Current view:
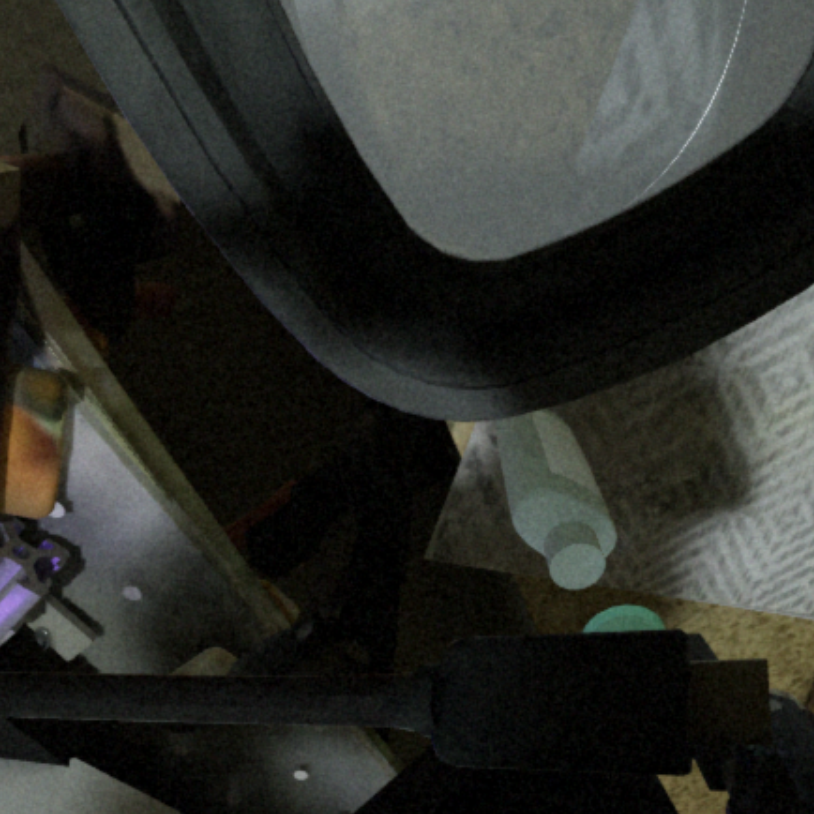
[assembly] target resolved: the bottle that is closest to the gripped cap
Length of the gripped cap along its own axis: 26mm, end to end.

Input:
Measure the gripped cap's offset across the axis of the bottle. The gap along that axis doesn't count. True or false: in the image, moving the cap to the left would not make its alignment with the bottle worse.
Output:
True
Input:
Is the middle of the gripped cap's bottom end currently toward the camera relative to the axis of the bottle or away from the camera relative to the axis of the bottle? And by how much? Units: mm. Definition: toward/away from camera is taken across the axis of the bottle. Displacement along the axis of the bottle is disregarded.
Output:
toward, 1.8 mm
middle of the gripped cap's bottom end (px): [622, 637]
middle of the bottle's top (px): [577, 567]
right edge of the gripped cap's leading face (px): [664, 625]
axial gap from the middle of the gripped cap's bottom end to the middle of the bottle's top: 37.5 mm
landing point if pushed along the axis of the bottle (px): [594, 556]
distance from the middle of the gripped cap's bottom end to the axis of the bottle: 6.2 mm
